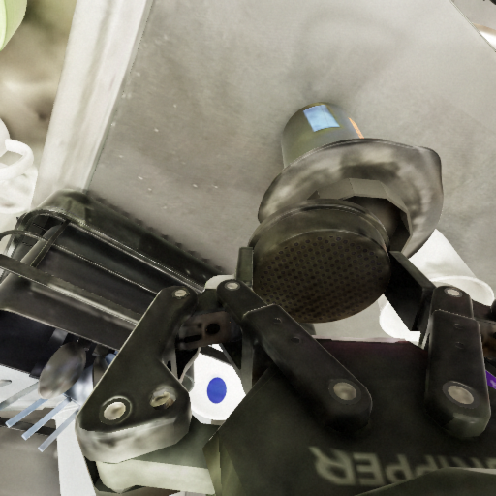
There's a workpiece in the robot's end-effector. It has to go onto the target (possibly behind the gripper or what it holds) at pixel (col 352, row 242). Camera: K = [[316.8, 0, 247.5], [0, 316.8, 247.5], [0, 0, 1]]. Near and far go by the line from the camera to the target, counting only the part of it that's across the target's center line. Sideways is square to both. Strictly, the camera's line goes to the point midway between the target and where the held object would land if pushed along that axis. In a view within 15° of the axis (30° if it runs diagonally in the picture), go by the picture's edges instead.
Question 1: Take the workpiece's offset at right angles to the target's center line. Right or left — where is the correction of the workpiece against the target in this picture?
Right
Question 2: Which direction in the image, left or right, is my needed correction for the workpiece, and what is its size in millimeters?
Right, 20.7 mm
